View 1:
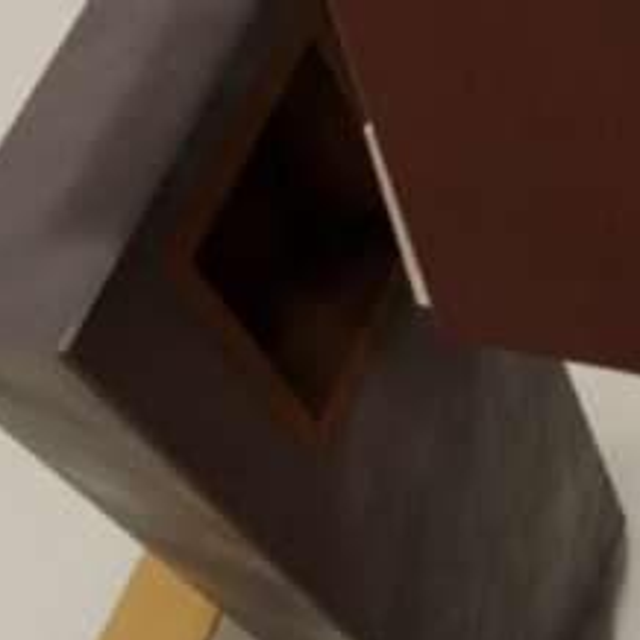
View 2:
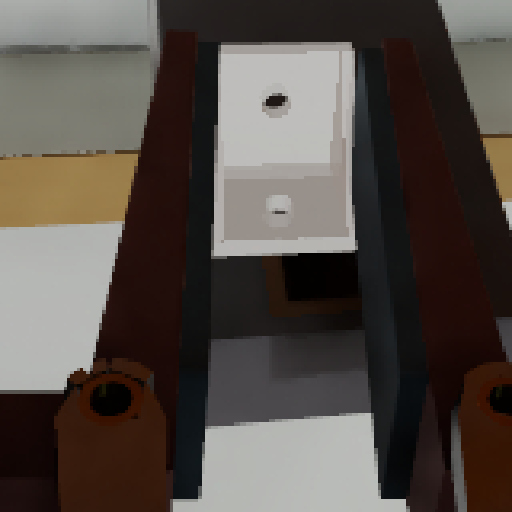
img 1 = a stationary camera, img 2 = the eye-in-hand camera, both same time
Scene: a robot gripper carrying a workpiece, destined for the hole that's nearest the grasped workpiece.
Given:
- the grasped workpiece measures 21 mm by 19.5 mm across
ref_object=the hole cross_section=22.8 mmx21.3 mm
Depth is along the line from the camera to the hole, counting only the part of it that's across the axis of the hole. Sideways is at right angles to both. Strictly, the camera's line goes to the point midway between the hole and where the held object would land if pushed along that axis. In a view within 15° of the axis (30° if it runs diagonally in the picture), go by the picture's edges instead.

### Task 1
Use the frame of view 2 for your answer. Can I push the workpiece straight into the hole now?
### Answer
Not yet. Tilt the workpiece's rear end 10.6° nearer to the camera, pivoting on its leading end. Move the workpiece 11.9 mm to the right and 3.4 mm further from the camera. Then guide it straight in.
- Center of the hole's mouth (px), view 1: [315, 244]
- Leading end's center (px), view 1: [443, 130]
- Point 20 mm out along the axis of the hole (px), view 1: [518, 253]
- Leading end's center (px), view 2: [276, 209]
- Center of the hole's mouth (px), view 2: [353, 237]
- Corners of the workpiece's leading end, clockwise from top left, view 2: [198, 170], [336, 165], [359, 250], [208, 257]
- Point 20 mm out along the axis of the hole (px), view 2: [369, 144]
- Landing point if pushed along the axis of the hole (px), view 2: [272, 244]
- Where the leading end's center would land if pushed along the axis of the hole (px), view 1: [370, 131]
